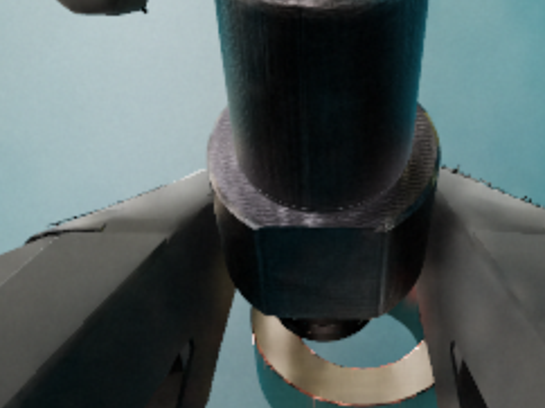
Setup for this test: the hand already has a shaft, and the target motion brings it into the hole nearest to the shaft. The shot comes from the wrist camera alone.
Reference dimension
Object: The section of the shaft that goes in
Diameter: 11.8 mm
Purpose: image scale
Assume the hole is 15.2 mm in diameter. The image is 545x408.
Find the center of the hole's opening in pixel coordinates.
(361, 310)
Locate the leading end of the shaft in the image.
(323, 300)
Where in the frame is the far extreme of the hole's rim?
(361, 257)
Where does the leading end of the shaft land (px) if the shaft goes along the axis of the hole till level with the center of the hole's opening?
(323, 310)
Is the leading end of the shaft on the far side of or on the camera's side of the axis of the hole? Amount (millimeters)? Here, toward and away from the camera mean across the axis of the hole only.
Camera's side, 0.1 mm
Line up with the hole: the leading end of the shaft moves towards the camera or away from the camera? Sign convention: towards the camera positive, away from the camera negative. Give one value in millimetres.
-0.1
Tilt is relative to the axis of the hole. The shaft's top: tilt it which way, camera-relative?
Away from the camera.
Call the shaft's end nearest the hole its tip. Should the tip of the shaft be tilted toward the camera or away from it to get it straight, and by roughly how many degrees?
Toward the camera, 7°
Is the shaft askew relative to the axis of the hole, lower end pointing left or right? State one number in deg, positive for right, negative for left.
0
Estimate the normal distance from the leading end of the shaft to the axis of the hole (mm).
4.2 mm
